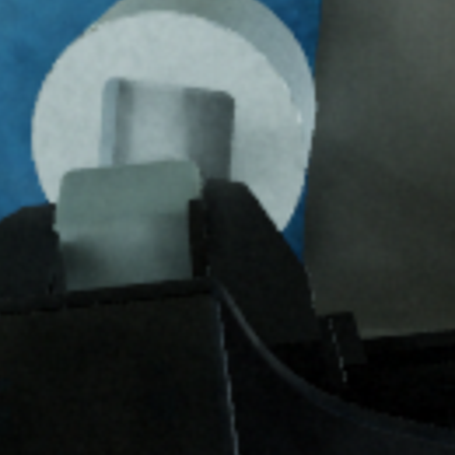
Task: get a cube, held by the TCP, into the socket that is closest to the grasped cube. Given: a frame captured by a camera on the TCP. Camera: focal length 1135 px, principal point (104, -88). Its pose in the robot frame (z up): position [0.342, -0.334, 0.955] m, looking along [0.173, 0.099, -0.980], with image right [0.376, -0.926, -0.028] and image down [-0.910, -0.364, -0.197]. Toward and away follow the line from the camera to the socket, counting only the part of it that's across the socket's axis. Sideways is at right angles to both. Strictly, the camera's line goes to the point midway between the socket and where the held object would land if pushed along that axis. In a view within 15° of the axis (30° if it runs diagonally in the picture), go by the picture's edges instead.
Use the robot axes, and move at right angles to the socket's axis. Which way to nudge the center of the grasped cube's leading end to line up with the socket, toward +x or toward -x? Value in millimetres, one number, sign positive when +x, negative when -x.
3

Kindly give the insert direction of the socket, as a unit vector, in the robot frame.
[0.37, -0.07, -0.93]

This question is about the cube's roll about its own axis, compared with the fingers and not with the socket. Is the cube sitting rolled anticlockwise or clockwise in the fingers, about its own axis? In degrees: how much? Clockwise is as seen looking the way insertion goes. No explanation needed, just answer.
1° clockwise

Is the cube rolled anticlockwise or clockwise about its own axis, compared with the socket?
Anticlockwise

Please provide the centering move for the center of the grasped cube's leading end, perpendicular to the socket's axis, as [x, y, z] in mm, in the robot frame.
[3.2, 1.7, 1.2]

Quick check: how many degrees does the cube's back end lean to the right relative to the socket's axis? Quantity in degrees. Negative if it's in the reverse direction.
11

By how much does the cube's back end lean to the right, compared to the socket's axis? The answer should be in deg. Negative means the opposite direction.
11

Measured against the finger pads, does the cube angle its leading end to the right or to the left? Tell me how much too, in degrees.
0°

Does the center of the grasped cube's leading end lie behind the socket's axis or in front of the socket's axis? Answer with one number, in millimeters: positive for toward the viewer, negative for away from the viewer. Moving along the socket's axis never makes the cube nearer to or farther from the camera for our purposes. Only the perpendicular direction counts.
-3

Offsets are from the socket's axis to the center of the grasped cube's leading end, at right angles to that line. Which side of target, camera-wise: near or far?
Far.
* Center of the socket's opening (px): (164, 148)
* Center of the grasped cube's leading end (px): (136, 224)
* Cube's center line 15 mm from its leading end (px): (135, 264)
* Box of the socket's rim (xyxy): [96, 75, 236, 221]
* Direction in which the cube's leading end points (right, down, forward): [0.04, -0.18, 0.98]
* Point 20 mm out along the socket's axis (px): (145, 183)
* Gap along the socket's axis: 30 mm
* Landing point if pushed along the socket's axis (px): (166, 166)
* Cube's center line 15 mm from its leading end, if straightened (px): (117, 259)
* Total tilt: 12°
